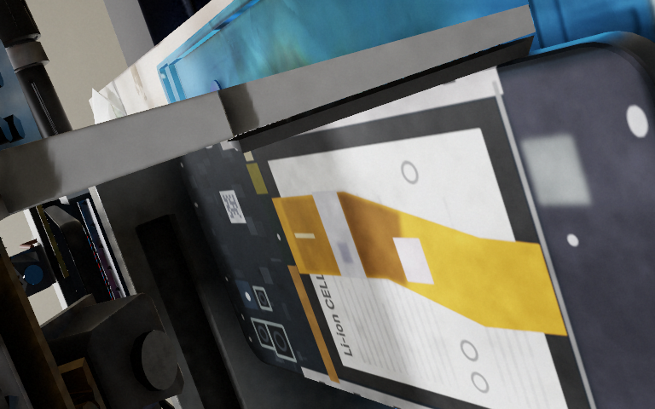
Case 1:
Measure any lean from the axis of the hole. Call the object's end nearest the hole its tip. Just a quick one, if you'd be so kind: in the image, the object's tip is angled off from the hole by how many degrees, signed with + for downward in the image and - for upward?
+3°

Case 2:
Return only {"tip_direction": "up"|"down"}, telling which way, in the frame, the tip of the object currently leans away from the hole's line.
{"tip_direction": "down"}

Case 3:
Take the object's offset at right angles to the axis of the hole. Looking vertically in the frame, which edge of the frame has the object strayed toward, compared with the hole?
The top edge

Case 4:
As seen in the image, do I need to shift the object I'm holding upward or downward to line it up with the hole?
downward

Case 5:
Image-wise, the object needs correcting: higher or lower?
Lower

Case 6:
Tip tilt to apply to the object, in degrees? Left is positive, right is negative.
-11°

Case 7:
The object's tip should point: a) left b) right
b

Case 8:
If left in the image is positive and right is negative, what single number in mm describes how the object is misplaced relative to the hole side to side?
-6.1 mm

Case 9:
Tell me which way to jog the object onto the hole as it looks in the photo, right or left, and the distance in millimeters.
Left, 6.1 millimeters
